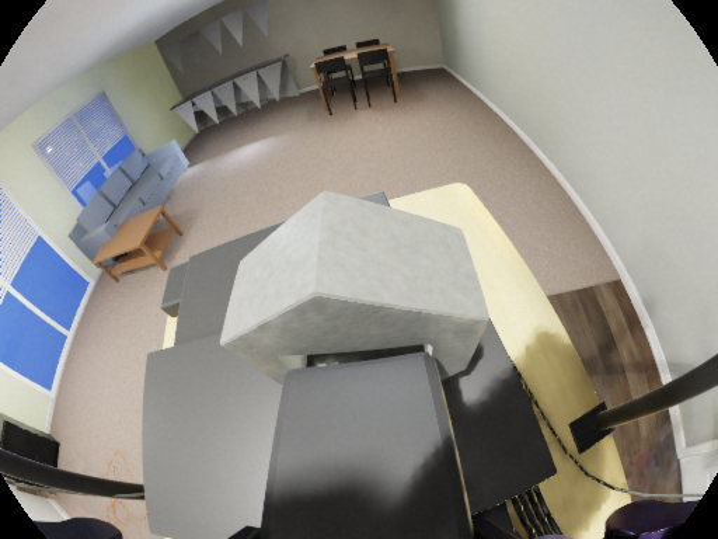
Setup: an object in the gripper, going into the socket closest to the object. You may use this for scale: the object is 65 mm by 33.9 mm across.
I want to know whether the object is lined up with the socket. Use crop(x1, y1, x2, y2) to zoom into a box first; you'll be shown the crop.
crop(230, 239, 530, 539)
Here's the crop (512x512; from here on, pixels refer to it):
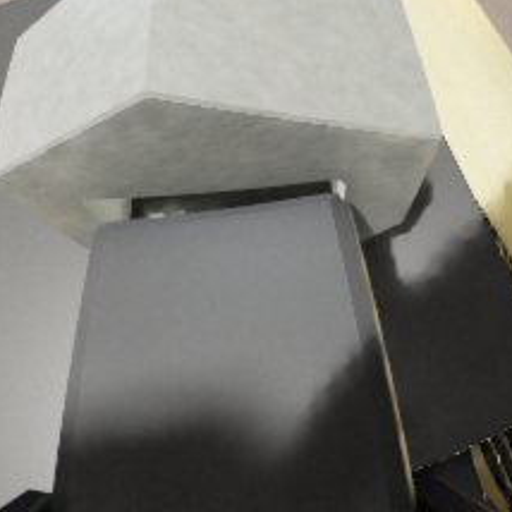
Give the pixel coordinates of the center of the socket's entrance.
(219, 215)
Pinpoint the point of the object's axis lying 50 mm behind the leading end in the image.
(232, 422)
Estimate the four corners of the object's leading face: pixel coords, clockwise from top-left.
(96, 218), (340, 185), (342, 253), (133, 279)
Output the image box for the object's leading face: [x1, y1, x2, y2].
[96, 185, 342, 279]
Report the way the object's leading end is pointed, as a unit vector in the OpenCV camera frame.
[-0.02, -0.54, 0.84]
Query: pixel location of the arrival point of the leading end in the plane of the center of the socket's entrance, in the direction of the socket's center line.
(225, 217)
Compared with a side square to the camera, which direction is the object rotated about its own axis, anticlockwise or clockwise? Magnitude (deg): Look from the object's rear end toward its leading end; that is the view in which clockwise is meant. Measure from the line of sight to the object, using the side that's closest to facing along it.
Anticlockwise, 9 deg
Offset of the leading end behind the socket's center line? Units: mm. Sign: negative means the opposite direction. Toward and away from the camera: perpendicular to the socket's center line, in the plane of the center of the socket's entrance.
1.8
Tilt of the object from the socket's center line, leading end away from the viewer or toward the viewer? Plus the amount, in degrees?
Away, 20 deg
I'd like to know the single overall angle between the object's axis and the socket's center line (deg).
20 deg
